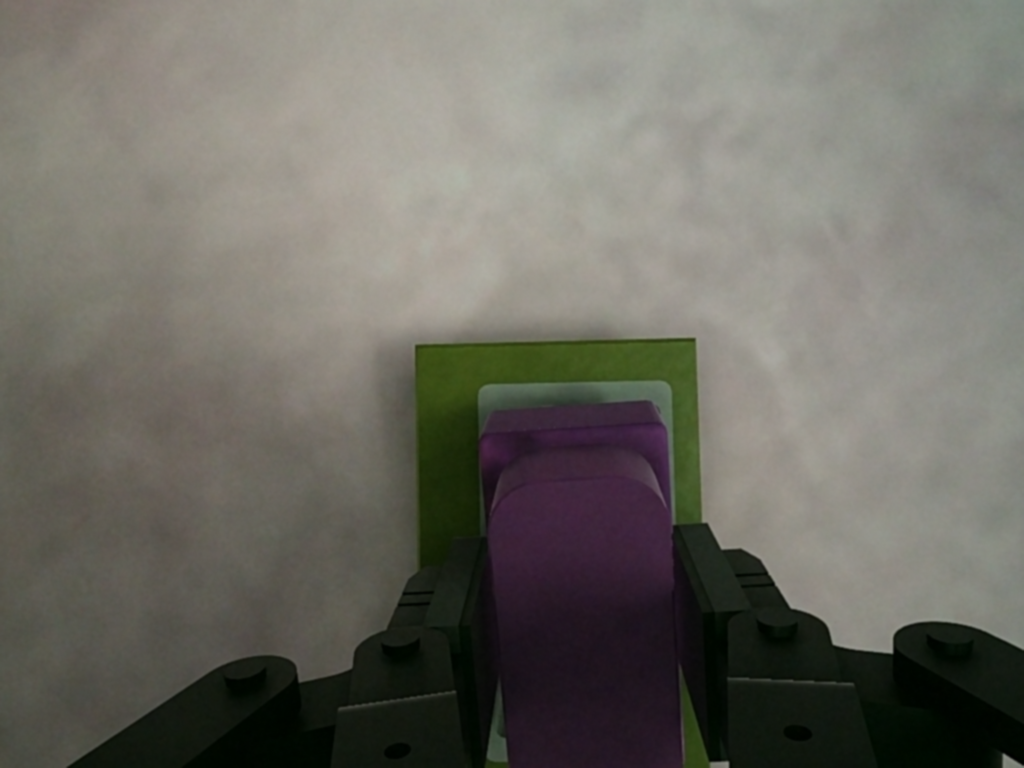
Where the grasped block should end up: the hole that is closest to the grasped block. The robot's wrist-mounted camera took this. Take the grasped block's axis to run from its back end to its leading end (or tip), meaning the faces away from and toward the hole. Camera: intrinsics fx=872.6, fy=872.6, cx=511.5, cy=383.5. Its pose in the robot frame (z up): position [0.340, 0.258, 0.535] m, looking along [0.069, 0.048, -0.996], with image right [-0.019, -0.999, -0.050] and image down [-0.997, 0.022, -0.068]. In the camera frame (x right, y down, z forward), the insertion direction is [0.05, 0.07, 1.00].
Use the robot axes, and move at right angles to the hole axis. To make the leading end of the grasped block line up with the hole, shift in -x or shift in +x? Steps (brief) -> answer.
Move right ≈ -0.4 mm, along [-0.02, -1.00, 0.00]
Move down in the image ≈ 2.2 mm, along [-1.00, 0.02, 0.00]
x: -0.4 × -0.02 + 2.2 × -1.0 = -2.2 mm
So: -x

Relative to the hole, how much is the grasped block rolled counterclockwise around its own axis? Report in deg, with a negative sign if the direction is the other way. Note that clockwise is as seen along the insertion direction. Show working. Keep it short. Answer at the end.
Across its leading end, its midline runs from [500, 571] to [664, 561]
Matched to the hole, that would run from [500, 567] to [664, 565]
So it's rolled about 3° counterclockwise
So: +3

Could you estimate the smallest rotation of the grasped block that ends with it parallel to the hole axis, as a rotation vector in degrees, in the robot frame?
[1, 15, 0]

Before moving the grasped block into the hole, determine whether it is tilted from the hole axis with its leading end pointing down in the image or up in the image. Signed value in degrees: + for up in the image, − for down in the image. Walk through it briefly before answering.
Leading end at [582, 566]
30 mm back along its center line: [586, 642]
If it were straight, that would be at [588, 593]
The difference has a component of 50.0 px down in the image
At about 6.55 px/mm, that's 50.0 / 6.55 = 7.6 mm
Its back end leans asin(7.6 / 30) = 15° that way, so its leading end points up in the image
So: +15

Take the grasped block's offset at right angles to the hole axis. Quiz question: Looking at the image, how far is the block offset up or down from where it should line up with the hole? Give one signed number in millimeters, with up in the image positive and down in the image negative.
+2.2 mm

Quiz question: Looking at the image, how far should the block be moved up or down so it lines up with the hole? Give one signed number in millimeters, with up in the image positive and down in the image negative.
-2.2 mm

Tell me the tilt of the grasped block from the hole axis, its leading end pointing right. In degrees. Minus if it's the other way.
0

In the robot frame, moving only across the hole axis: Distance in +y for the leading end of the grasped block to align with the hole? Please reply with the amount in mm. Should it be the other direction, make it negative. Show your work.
Move right ≈ -0.4 mm, along [-0.02, -1.00, 0.00]
Move down in the image ≈ 2.2 mm, along [-1.00, 0.02, 0.00]
y: -0.4 × -1.0 + 2.2 × 0.02 = 0.4 mm
So: +0.4

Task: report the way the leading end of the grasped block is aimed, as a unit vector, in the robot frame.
[0.25, -0.01, -0.97]

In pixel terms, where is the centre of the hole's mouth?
[578, 569]

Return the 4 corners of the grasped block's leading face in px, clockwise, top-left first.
[486, 410], [655, 398], [672, 713], [514, 720]

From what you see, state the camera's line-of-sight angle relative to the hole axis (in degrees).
8°

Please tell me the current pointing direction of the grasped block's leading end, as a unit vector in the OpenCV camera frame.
[0.06, -0.19, 0.98]

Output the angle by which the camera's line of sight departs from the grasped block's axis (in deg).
23°

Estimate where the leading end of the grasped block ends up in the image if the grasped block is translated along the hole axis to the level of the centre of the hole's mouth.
[580, 558]

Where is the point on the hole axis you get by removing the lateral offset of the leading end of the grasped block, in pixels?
[580, 578]
